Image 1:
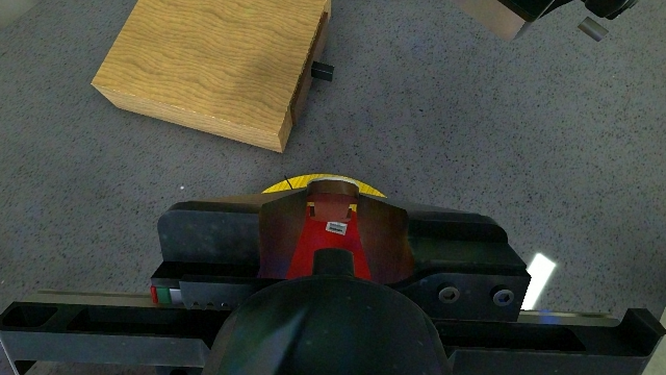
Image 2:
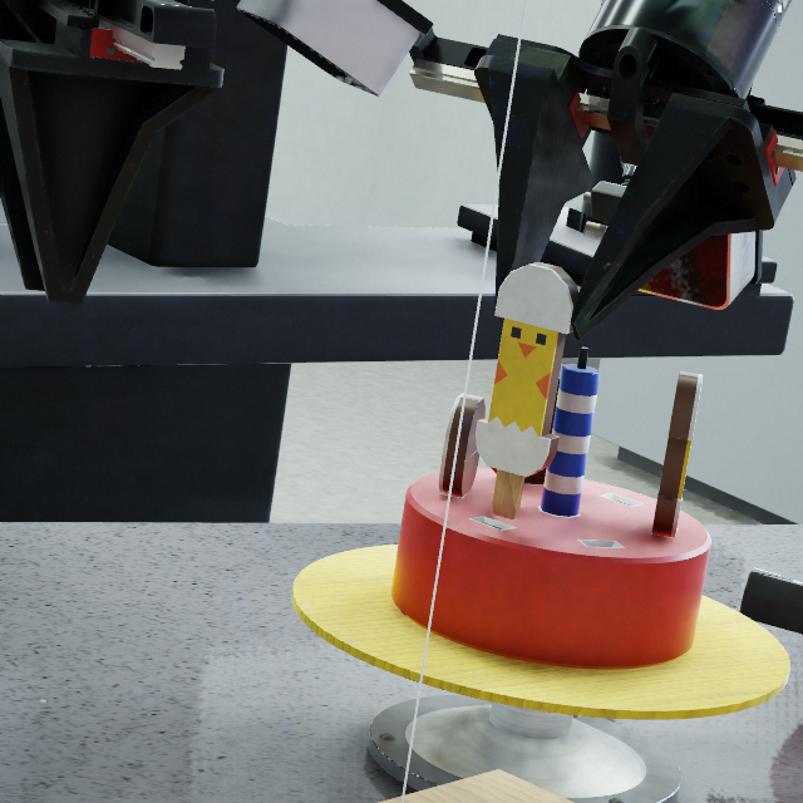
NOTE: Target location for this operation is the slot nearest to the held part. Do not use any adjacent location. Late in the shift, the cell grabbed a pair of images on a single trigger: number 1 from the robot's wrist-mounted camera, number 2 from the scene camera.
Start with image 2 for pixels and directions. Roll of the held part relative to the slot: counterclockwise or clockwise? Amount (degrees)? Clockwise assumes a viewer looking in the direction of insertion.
counterclockwise, 12°

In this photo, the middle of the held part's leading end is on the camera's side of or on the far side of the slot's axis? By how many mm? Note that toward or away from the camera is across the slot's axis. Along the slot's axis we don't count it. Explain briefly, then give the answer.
Leading end at (503, 516), slot at (492, 523)
Gap along the axis ≈ 4.1 mm
Pushed straight in, it lands at (502, 529)
Its miss has a component of 4.2 px towards the camera
Scale that way ≈ 0.8 px/mm
Offset = 4.2 / 0.8 = 5.2 mm
So: camera's side, 5.2 mm

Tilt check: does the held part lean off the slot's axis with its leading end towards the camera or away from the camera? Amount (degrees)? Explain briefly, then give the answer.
If it were straight, the held part would be seen about 75° from end-on
It's seen about 74° from end-on
Its top leans 75 - 74 = 1° towards the camera, so its leading end points away from the camera
So: away, 1°

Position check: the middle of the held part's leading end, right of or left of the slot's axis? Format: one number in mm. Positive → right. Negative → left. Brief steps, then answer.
Leading end at (503, 516), slot at (492, 523)
Gap along the axis ≈ 4.1 mm
Pushed straight in, it lands at (502, 529)
Its miss has a component of 9.9 px right
Scale that way ≈ 3.07 px/mm
Offset = 9.9 / 3.07 = 3.2 mm
So: 3.2

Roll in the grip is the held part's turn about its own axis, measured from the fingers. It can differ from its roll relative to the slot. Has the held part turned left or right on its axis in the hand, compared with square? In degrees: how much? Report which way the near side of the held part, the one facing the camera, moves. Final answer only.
0°
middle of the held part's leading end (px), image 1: (329, 220)
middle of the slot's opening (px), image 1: (336, 227)
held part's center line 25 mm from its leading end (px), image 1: (330, 213)
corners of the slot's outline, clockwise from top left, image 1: (329, 221), (345, 225), (343, 233), (327, 229)
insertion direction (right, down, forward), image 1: [-0.04, 0.29, 0.96]
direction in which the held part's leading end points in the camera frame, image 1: [-0.03, 0.29, 0.96]
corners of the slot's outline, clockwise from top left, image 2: (473, 519), (484, 517), (512, 527), (501, 529)
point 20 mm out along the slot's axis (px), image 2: (502, 464)
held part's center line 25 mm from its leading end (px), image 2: (516, 443)
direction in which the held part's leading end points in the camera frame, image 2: [-0.15, 0.96, 0.23]
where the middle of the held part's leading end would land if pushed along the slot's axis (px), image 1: (329, 222)
